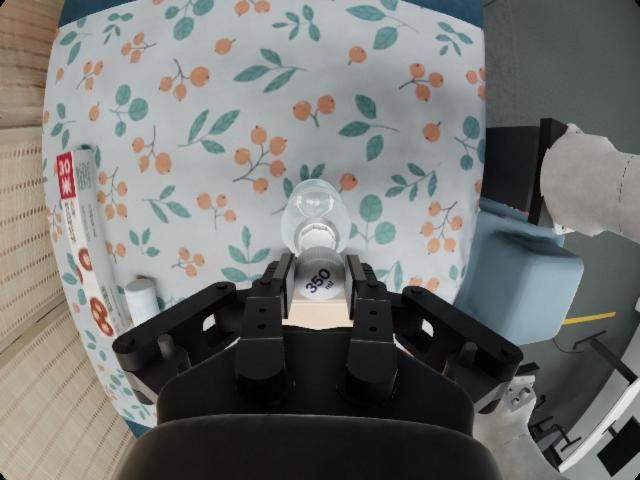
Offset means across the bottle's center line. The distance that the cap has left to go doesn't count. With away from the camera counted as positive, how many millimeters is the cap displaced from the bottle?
7 mm
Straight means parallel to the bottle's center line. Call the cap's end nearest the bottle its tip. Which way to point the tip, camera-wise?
Away from the camera.
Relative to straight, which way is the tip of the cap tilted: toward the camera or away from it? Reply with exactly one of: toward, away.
toward
